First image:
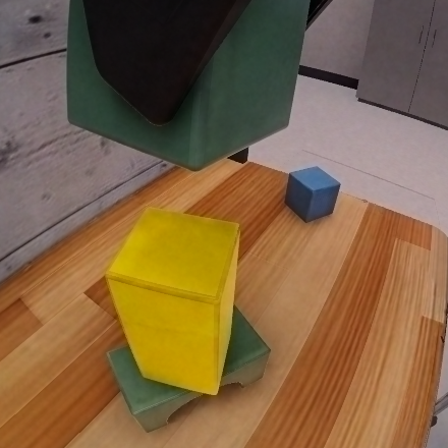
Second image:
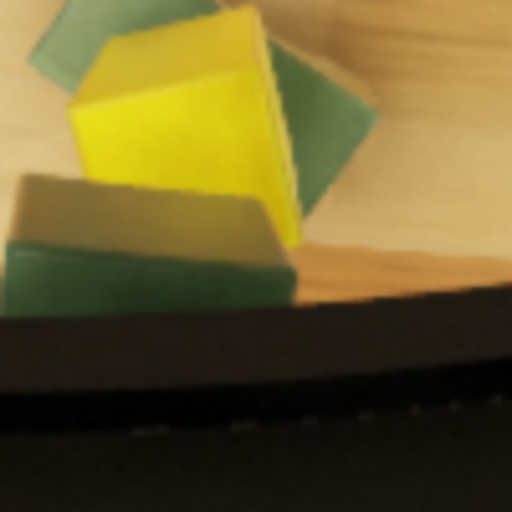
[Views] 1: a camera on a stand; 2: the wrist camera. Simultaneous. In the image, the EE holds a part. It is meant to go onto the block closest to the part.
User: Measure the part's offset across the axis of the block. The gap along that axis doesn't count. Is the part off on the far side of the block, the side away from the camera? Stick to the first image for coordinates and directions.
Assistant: No
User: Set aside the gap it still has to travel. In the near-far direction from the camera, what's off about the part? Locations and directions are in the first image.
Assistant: It's too near the camera.
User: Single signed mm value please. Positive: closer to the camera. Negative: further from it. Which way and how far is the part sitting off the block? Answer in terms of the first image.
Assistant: 7.4
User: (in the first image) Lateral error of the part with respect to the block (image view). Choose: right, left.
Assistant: Right
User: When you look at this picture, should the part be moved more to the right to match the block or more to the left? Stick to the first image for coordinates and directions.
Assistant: left
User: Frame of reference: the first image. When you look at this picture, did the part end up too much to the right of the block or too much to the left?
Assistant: right
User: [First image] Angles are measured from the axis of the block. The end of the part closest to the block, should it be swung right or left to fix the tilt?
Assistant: It should be swung right.
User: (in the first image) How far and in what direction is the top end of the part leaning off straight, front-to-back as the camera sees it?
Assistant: 5.6° away from the camera
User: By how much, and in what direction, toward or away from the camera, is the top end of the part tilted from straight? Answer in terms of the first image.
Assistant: 5.6° away from the camera
